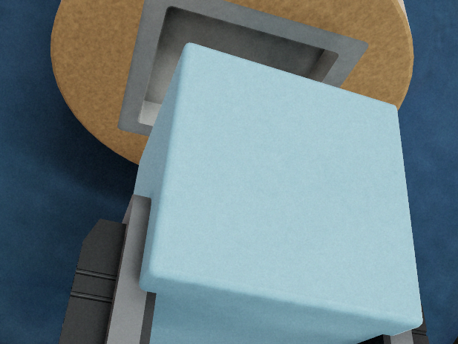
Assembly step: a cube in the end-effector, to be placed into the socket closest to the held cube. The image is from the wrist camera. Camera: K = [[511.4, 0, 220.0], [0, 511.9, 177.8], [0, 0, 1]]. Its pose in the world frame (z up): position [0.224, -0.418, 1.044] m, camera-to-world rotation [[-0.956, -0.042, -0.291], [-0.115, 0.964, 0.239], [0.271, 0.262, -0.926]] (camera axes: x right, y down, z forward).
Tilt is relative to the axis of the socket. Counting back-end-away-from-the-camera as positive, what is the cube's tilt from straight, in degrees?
3.5 degrees

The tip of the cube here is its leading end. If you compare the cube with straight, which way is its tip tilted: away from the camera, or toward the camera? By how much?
Toward the camera, 3.5 degrees
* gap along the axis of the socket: 0.0314 m
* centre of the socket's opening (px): (229, 91)
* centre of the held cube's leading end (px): (254, 135)
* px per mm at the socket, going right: 3.2

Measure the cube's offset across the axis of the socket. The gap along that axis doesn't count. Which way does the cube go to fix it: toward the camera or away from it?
Away from the camera, 16.9 mm.

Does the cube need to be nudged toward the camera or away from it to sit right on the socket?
Away from it
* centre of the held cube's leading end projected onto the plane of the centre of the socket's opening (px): (255, 50)
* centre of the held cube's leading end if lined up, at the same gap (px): (224, 172)

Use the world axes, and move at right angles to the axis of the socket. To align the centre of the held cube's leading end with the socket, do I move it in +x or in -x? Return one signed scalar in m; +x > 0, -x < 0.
0.0026

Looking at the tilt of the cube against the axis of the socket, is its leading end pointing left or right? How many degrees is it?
1.8 degrees right

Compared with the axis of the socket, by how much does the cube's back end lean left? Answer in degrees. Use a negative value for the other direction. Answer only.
1.8
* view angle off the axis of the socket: 45.9 degrees

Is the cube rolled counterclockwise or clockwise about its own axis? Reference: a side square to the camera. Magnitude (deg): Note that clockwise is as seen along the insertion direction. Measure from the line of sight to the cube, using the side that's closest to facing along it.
20.1 degrees clockwise

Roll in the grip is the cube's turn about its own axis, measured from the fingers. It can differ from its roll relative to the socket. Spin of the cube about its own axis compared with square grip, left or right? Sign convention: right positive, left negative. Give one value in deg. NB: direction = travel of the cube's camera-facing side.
0.2

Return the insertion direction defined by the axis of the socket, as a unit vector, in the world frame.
[-0.18, -0.67, -0.73]

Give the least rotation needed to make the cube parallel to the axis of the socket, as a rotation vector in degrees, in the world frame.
[4, -1, 0]
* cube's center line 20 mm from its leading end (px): (250, 204)

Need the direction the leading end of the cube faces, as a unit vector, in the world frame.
[-0.19, -0.71, -0.68]

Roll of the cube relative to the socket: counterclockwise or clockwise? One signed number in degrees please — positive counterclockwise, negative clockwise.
-2.0
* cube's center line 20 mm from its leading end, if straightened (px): (253, 202)
